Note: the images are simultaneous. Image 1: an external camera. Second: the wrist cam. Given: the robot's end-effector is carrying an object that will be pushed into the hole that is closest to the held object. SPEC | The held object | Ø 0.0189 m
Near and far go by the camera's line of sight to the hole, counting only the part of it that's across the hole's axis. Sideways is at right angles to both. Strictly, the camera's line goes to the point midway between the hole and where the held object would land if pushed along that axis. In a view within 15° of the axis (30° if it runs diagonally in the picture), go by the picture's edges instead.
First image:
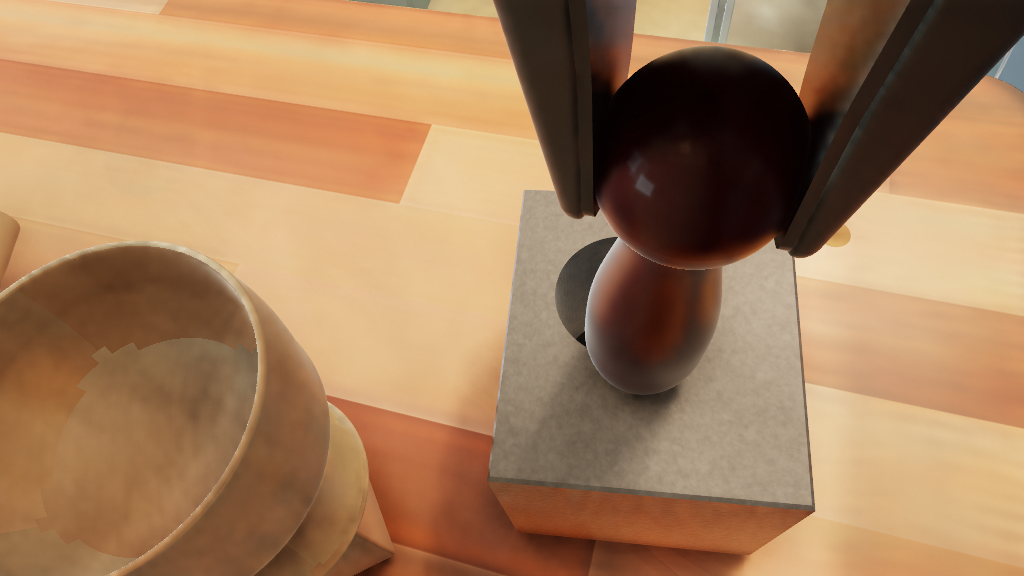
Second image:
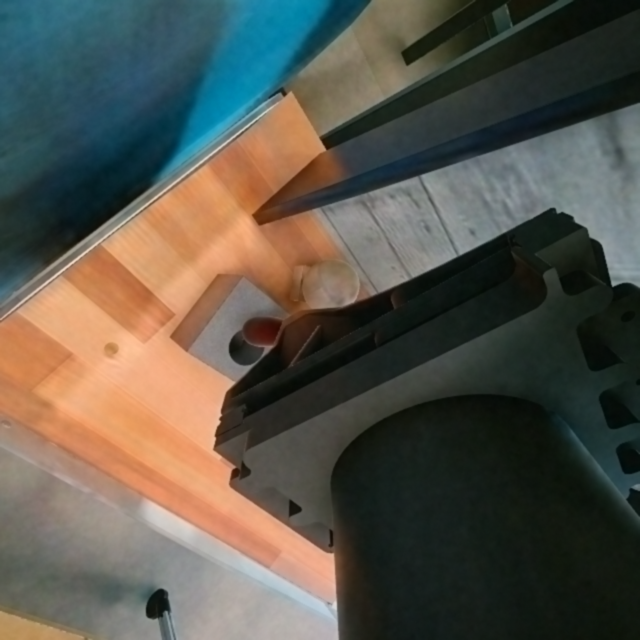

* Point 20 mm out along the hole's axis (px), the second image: [259, 353]
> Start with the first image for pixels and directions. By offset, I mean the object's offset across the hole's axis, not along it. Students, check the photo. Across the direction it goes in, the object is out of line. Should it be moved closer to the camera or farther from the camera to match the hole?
Farther
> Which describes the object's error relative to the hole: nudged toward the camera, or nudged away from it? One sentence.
It's nudged toward the camera.
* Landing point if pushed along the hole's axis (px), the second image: [252, 330]
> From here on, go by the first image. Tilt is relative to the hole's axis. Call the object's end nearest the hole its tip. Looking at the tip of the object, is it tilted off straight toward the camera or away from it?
Away
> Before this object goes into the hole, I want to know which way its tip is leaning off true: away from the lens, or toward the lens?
Away from the lens
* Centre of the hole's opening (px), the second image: [247, 347]
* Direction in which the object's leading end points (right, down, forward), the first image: [0.10, 0.32, 0.94]
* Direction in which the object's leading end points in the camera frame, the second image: [-0.60, 0.01, 0.80]
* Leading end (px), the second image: [253, 331]
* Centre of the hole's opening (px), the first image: [622, 294]
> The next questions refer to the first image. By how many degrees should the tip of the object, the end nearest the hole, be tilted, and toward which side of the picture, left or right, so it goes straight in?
2° to the right
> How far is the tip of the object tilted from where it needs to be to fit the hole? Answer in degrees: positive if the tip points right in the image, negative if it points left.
-2°
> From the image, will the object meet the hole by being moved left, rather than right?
Yes
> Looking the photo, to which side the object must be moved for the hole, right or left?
Left
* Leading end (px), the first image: [640, 346]
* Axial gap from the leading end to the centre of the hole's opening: 1.6 mm
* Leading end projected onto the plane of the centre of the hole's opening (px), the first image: [640, 349]
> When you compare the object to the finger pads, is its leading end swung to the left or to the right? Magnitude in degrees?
Left, 2 deg
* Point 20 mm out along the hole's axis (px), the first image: [627, 235]
